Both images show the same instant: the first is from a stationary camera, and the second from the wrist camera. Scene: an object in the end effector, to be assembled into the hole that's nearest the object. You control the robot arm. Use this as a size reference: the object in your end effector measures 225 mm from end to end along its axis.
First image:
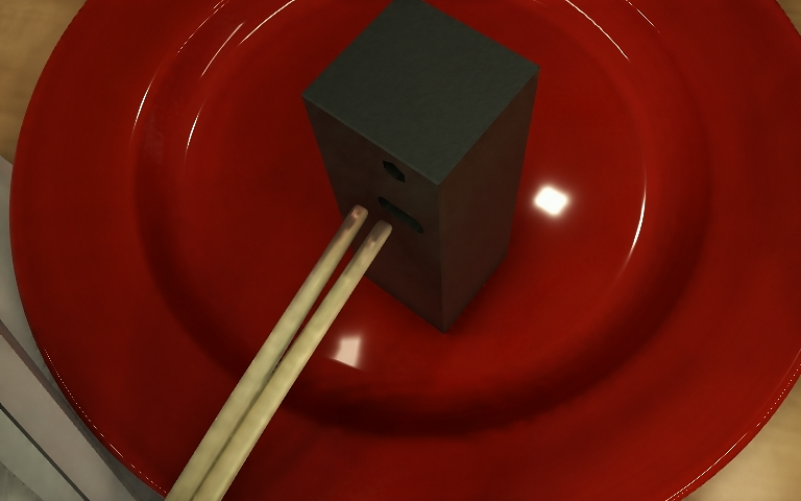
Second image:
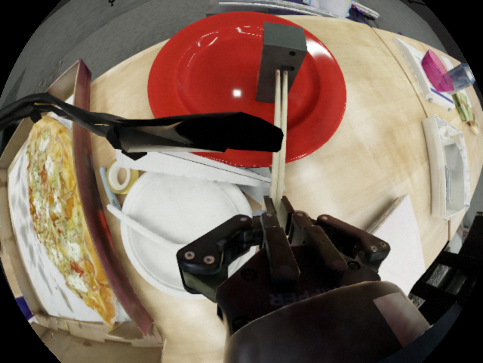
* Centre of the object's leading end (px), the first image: (375, 214)
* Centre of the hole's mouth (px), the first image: (400, 215)
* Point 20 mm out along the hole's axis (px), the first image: (342, 281)
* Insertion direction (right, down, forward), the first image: [0.62, -0.73, 0.28]
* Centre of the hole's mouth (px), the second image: (287, 68)
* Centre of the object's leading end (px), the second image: (281, 70)
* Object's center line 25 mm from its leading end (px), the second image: (281, 96)
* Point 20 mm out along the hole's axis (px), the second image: (288, 85)
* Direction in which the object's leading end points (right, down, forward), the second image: [0.04, -0.97, -0.24]
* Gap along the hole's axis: 3.0 mm
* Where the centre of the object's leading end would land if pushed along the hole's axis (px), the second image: (281, 67)
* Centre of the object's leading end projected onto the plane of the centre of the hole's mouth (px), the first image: (383, 205)
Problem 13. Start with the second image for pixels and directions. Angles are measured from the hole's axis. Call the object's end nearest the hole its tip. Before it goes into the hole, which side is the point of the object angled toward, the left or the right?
It's angled toward the right.
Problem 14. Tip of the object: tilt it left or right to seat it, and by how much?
Left by 2°
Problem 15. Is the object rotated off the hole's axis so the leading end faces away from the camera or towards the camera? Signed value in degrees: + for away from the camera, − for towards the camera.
-18
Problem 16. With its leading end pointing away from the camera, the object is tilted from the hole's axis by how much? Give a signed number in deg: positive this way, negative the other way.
-18
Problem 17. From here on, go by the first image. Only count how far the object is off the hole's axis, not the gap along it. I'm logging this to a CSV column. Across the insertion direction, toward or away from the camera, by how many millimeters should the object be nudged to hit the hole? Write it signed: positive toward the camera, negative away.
2.8
